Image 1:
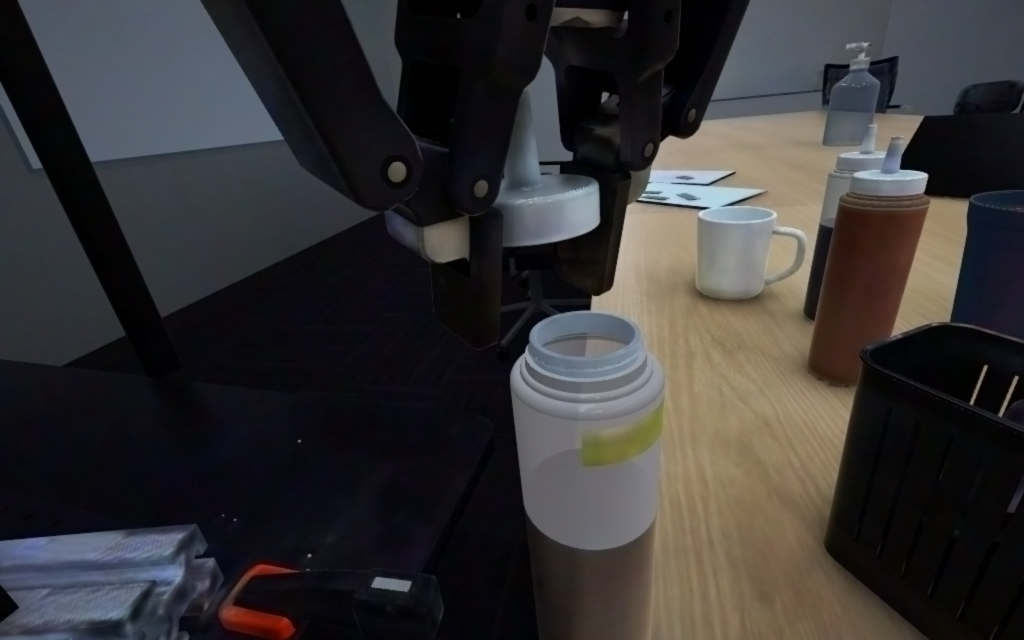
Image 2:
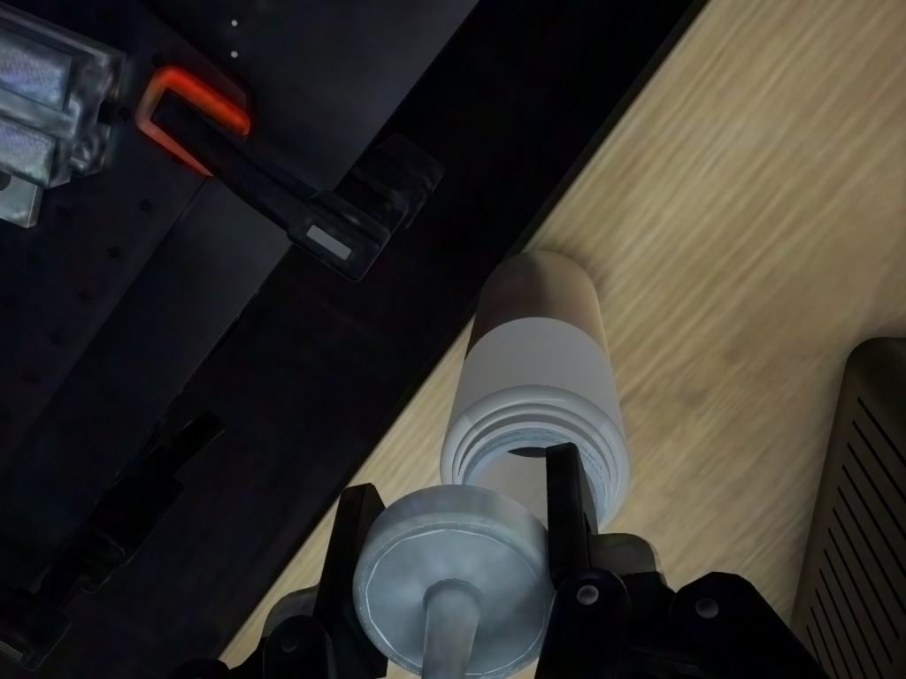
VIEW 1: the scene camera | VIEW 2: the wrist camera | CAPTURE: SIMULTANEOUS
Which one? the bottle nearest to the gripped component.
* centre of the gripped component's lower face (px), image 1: [526, 226]
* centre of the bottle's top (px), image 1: [584, 332]
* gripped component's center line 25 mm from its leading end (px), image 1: [518, 128]
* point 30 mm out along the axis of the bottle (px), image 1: [581, 236]
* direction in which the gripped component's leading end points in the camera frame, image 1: [0.10, 0.90, 0.42]
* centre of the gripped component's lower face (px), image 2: [460, 570]
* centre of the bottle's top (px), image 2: [533, 503]
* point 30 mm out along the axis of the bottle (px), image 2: [531, 582]
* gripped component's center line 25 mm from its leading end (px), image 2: [445, 660]
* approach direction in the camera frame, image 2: [0.11, -0.36, 0.93]
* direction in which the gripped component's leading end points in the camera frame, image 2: [0.11, -0.36, 0.93]
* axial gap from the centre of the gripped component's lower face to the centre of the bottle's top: 34 mm
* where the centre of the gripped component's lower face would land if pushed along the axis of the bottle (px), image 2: [474, 480]
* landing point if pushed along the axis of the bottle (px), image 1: [535, 337]

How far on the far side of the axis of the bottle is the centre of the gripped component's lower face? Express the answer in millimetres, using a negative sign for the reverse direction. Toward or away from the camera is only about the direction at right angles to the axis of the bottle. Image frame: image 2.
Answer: -4

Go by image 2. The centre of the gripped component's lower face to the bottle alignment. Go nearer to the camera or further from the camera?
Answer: further

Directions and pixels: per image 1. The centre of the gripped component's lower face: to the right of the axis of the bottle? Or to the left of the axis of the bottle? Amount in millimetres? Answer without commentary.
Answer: left, 15 mm

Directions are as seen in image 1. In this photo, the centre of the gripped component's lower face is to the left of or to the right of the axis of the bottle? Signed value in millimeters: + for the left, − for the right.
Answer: 15
